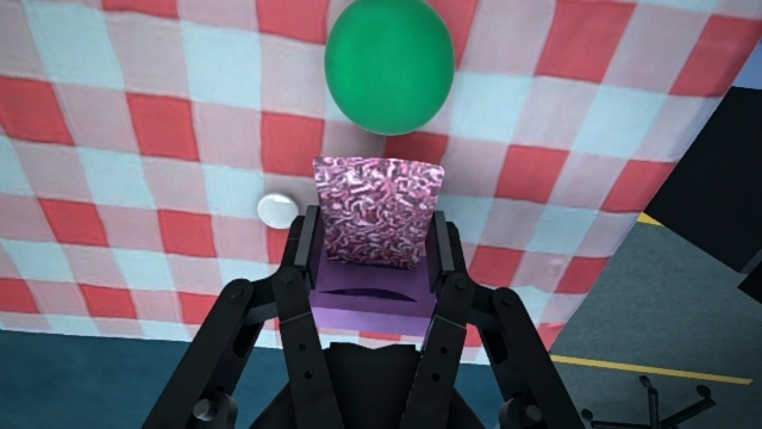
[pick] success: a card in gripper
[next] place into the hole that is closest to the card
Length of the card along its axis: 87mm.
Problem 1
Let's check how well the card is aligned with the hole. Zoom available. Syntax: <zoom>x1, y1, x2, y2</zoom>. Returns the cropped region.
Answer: <zoom>320, 120, 490, 290</zoom>
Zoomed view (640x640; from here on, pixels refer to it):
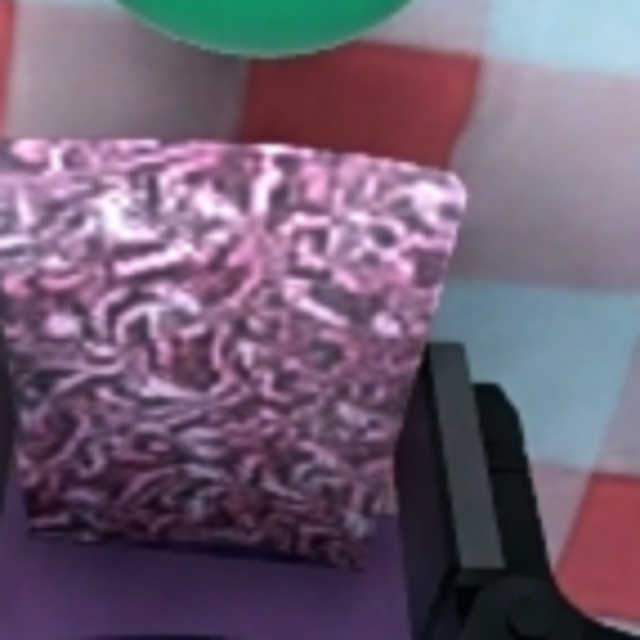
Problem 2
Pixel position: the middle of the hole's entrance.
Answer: (194, 538)
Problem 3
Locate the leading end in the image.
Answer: (196, 547)
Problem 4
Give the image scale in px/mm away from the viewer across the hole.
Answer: 5.1
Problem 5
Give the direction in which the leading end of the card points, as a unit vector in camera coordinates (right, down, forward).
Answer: [-0.05, 0.64, 0.77]
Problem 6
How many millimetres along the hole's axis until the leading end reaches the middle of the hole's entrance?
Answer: 1 mm
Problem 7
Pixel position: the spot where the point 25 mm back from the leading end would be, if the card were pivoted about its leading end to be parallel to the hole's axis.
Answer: (203, 463)
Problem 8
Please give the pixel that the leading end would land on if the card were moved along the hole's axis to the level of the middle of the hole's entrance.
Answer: (196, 551)
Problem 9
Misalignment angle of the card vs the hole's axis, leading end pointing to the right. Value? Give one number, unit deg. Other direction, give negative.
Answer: 1
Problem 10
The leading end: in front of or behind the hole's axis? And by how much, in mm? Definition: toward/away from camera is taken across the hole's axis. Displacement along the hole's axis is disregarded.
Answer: 3 mm in front
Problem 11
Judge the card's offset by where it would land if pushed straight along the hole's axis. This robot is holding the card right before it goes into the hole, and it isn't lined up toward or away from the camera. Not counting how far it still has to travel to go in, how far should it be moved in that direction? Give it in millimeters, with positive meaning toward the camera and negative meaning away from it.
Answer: -3 mm
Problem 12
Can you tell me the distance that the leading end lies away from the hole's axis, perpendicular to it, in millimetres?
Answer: 3
